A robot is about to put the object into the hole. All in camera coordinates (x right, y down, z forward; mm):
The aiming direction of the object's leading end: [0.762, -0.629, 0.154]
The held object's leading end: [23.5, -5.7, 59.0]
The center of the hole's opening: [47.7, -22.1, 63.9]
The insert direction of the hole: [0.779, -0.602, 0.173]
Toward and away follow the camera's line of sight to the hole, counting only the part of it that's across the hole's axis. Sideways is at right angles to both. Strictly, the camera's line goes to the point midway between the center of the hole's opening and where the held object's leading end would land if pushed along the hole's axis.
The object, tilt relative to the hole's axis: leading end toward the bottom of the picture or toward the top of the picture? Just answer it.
up
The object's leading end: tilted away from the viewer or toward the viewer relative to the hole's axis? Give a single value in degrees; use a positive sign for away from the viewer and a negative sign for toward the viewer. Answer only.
-1
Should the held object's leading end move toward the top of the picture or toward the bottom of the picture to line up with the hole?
down
